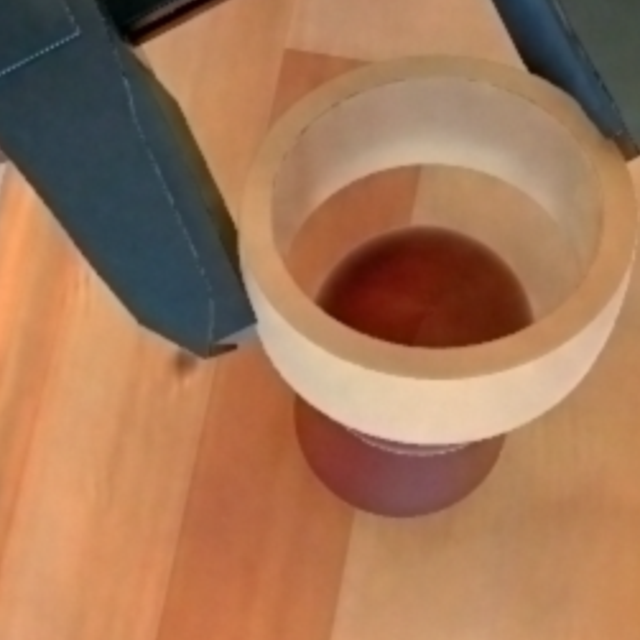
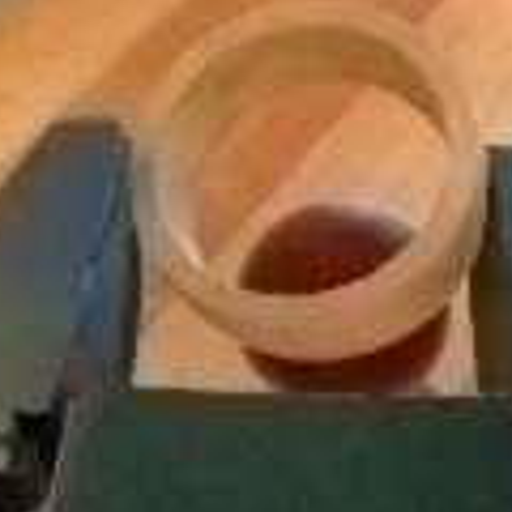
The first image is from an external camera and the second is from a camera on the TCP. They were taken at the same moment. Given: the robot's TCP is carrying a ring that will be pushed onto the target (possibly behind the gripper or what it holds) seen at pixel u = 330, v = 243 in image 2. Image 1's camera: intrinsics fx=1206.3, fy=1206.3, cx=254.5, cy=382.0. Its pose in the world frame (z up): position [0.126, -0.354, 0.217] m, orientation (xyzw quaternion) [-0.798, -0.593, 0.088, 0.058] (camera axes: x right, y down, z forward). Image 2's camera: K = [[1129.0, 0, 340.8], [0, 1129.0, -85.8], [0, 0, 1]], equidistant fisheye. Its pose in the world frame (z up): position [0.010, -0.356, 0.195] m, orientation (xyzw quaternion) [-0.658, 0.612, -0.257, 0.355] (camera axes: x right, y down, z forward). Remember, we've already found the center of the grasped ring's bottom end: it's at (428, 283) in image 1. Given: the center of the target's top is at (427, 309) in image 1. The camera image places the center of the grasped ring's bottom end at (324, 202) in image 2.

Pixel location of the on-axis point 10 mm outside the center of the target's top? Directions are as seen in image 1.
(434, 286)
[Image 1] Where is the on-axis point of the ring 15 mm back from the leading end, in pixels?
(434, 206)
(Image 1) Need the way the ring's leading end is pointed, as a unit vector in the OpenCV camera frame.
[0.09, 0.46, 0.88]
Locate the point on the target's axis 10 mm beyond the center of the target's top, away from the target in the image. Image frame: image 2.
(321, 197)
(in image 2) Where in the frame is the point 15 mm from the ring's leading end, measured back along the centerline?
(298, 153)
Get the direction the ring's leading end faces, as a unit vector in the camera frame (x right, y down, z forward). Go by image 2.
[0.18, 0.58, 0.79]
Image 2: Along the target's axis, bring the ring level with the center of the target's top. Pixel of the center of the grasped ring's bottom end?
(332, 247)
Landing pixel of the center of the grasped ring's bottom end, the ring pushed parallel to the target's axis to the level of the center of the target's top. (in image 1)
(423, 305)
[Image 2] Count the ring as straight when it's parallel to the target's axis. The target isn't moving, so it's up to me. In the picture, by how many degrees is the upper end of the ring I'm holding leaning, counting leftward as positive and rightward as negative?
7.3°
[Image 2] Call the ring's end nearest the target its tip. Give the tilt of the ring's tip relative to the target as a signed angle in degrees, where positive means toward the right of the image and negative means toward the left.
+7.3°
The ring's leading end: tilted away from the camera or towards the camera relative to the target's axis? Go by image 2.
Away
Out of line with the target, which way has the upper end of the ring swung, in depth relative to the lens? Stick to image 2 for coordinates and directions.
Toward the lens
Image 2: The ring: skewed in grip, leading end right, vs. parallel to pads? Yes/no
Yes
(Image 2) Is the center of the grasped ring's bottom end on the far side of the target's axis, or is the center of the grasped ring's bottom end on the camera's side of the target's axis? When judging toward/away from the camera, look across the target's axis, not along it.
Camera's side
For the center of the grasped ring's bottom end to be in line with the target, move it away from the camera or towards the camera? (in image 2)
Away
